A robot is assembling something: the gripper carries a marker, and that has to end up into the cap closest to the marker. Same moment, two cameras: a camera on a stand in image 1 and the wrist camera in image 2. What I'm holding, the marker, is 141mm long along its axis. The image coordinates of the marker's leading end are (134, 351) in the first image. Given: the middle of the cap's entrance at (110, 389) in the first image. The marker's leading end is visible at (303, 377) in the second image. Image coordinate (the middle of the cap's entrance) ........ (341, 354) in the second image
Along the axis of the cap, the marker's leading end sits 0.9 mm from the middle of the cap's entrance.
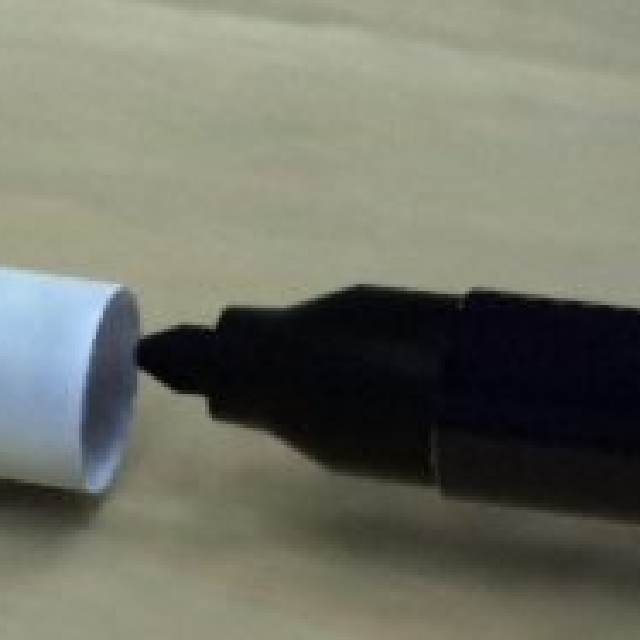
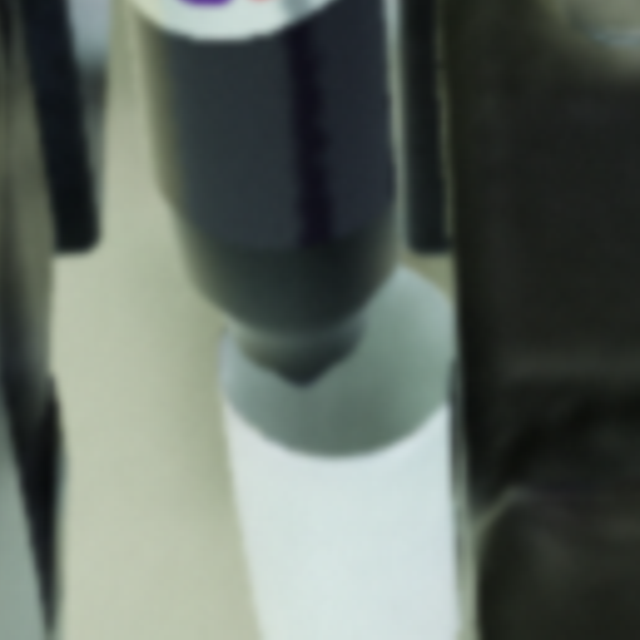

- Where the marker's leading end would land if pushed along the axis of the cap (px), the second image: (304, 386)
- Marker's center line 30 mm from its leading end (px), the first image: (557, 407)
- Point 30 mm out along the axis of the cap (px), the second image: (314, 26)
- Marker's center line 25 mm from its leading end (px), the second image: (283, 116)
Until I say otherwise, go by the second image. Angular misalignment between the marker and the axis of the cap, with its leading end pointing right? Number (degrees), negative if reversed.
-1
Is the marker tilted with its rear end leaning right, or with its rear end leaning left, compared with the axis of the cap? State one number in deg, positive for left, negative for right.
-1
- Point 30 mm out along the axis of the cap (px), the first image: (535, 453)
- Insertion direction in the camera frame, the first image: [-0.97, -0.15, 0.22]
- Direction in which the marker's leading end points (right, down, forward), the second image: [-0.01, 0.68, 0.73]
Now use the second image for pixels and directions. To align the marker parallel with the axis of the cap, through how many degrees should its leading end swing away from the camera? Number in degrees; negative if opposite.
-1
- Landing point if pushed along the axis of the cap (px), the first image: (120, 349)
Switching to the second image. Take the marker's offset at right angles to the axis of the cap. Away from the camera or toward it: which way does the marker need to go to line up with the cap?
away
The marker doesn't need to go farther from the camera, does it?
Yes, it does.
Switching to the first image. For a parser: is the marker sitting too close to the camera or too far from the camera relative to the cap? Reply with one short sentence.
It is too far from the camera.
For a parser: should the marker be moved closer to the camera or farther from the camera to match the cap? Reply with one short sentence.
It should be moved closer to the camera.
